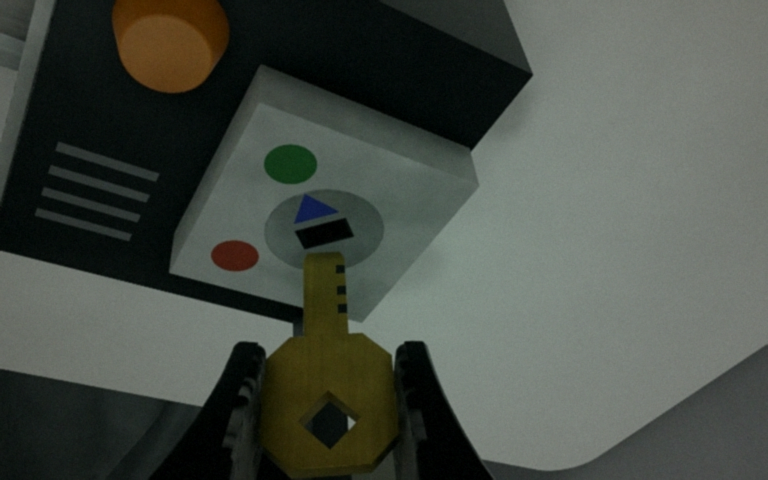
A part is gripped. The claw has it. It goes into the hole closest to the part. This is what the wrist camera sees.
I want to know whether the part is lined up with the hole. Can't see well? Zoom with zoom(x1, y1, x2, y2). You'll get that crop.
zoom(180, 170, 410, 400)
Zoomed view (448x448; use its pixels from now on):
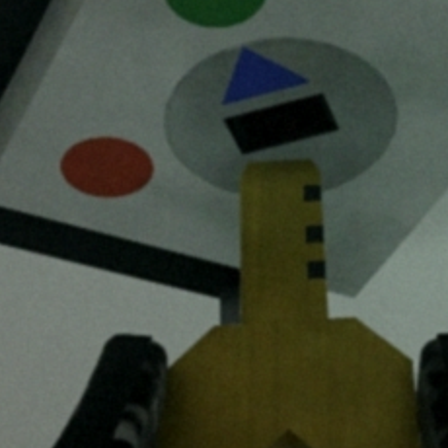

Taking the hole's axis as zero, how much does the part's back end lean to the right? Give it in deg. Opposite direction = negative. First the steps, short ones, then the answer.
Leading end at [279, 163]
30 mm back along its center line: [287, 377]
If it were straight, that would be at [290, 366]
The difference has a component of 3.6 px to the left
At about 9.04 px/mm, that's 3.6 / 9.04 = 0.4 mm
Its back end leans asin(0.4 / 30) = 1° that way, so its leading end points to the right
Final answer: -1

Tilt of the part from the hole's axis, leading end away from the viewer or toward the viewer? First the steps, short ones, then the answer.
If it were straight, the part would be seen about 48° from end-on
It's seen about 53° from end-on
Its back end leans 53 - 48 = 5° away from the viewer, so its leading end points toward the viewer
Final answer: toward

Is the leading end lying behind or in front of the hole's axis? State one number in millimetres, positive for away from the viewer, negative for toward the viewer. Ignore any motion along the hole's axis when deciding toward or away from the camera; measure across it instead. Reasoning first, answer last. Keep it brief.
Leading end at [279, 163], hole at [281, 124]
Gap along the axis ≈ 7.4 mm
Pushed straight in, it lands at [277, 120]
Its miss has a component of 3.7 px toward the viewer
Scale that way ≈ 5.36 px/mm
Offset = 3.7 / 5.36 = 0.7 mm
Final answer: -0.7

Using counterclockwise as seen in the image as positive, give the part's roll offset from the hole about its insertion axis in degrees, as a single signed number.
-15

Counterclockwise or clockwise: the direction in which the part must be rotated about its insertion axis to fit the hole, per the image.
counterclockwise

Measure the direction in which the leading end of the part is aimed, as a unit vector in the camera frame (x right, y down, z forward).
[-0.08, -0.78, 0.62]

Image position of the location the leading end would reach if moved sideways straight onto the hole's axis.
[284, 167]
